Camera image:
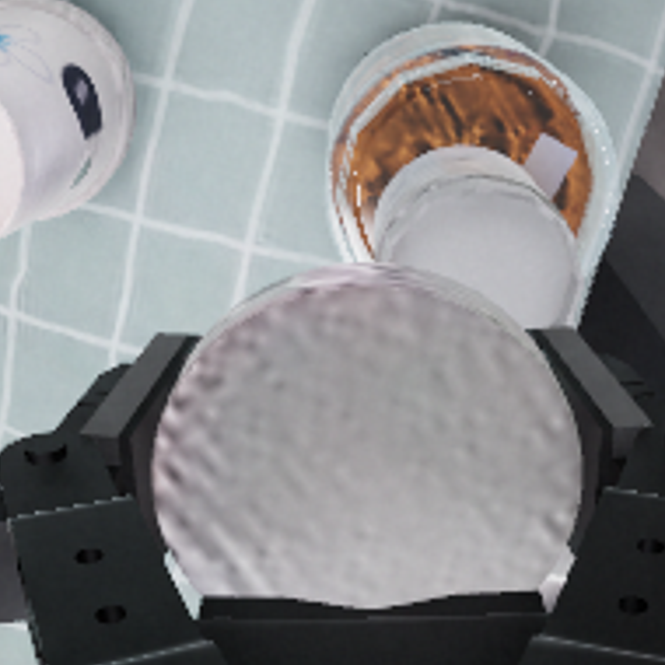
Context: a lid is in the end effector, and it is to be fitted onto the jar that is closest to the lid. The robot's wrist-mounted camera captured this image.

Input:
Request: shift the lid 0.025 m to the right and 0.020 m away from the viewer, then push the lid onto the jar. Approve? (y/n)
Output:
No. Swing the lid's tail end 5° away from the viewer, pivoting on its leading end. Then make that move, and push it straight on.

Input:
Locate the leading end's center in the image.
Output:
[366, 457]

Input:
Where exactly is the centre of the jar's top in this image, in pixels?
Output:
[481, 287]

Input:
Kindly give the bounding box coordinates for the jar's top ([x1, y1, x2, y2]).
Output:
[378, 187, 583, 380]

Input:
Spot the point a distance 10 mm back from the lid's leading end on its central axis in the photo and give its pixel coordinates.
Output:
[367, 492]

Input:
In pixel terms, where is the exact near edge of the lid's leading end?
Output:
[318, 266]

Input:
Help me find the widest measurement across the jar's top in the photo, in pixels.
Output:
209 px

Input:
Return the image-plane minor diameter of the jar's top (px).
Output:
190 px

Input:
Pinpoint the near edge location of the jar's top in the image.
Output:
[461, 188]

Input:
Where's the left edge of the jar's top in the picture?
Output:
[378, 310]

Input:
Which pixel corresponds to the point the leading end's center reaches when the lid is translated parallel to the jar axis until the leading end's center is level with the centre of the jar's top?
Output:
[355, 231]
